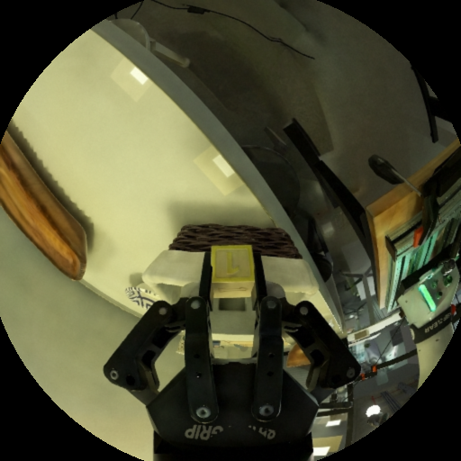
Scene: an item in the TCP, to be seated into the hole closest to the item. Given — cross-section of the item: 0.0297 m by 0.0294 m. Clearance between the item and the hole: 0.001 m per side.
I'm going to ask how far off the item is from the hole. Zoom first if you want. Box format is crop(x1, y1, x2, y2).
crop(200, 240, 310, 350)
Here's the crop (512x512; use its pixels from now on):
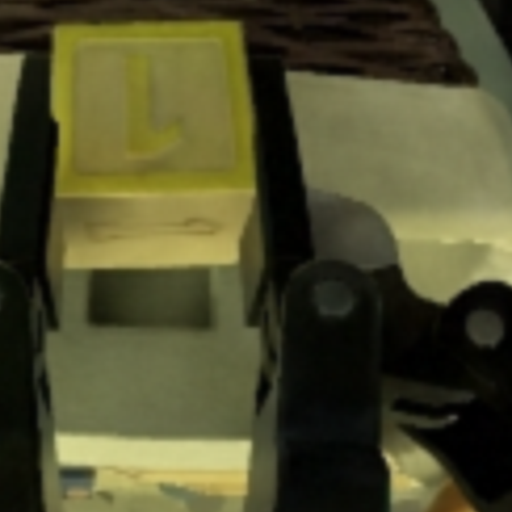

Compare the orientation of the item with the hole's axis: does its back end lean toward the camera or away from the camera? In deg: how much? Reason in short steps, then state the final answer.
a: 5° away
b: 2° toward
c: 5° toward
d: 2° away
Leading end at (148, 190)
30 mm back along its center line: (151, 102)
If it were straight, that would be at (154, 87)
The difference has a component of 15.0 px toward the camera
At about 5.45 px/mm, that's 15.0 / 5.45 = 2.8 mm
Its back end leans asin(2.8 / 30) = 5° that way, so its leading end points away from the camera
So: c

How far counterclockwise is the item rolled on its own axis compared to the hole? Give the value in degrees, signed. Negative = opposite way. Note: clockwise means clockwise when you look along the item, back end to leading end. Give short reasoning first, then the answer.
Across its leading end, its midline runs from (64, 191) to (230, 187)
Matched to the hole, that would run from (65, 186) to (231, 192)
So it's rolled about 4° counterclockwise
So: 4

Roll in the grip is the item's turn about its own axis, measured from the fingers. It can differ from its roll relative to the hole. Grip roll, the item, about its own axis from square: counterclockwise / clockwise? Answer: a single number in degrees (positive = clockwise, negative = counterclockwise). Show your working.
Across its leading end, its midline runs from (64, 191) to (230, 187)
Square in the fingers, that would run from (64, 189) to (230, 189)
So it's rolled about 2° counterclockwise
So: -2

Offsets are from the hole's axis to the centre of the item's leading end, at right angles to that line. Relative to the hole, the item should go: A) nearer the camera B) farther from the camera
B

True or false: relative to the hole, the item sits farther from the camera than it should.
False

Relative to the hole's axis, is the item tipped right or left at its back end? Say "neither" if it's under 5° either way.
neither

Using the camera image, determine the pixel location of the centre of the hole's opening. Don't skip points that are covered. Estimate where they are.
(152, 267)

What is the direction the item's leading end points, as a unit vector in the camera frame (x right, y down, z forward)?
[-0.01, 0.67, 0.74]

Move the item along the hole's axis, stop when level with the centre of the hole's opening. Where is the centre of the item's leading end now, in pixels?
(141, 300)
